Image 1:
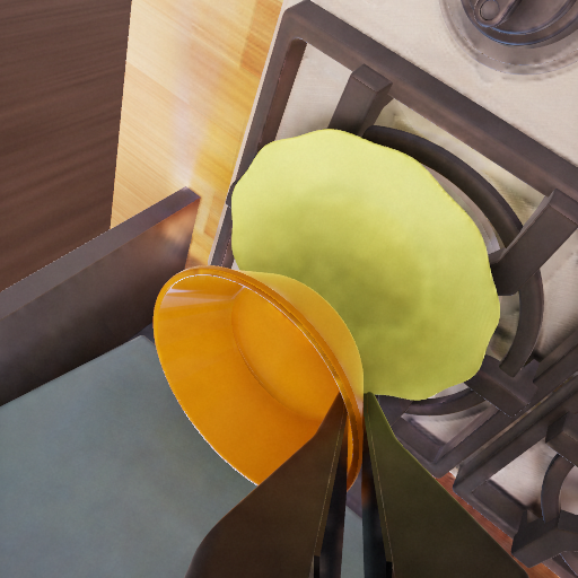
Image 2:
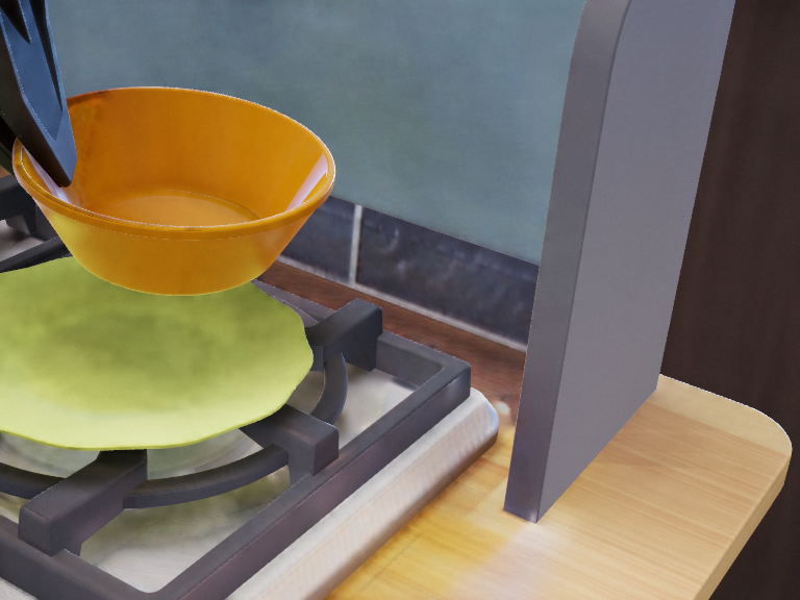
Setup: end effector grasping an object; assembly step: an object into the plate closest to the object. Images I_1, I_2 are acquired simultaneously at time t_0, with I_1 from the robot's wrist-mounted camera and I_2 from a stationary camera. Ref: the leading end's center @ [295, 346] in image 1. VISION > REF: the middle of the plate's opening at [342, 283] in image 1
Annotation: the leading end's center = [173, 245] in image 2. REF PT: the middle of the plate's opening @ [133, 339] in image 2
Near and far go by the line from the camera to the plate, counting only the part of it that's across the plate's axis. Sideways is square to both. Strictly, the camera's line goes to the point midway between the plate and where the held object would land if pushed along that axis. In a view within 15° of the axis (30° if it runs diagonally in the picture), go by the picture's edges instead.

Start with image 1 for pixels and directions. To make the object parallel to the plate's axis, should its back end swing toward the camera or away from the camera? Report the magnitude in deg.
0°
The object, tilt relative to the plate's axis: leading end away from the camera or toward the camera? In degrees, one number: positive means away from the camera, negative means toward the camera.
0
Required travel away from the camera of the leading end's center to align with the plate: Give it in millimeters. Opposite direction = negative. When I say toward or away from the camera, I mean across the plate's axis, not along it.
-15.7
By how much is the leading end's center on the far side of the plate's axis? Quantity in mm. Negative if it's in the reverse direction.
15.7
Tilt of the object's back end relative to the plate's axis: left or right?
left
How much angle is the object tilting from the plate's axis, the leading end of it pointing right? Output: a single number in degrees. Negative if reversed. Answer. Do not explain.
4
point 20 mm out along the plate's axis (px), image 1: [310, 314]
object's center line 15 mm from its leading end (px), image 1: [267, 371]
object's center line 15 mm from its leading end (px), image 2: [175, 193]
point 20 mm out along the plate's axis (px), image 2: [132, 269]
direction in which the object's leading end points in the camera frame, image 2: [-0.12, 0.85, 0.51]
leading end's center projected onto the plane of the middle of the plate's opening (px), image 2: [173, 315]
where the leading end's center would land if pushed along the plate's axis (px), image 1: [327, 314]
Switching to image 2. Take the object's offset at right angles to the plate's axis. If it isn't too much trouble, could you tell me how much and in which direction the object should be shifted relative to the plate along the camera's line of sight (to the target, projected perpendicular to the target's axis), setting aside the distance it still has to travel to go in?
12.6 mm toward the camera
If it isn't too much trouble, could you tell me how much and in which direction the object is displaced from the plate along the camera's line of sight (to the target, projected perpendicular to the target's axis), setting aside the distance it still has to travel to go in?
12.6 mm away from the camera
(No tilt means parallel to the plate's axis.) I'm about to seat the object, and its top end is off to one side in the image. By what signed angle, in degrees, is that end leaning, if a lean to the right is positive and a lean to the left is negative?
2°
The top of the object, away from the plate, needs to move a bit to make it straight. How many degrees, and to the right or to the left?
2° to the left
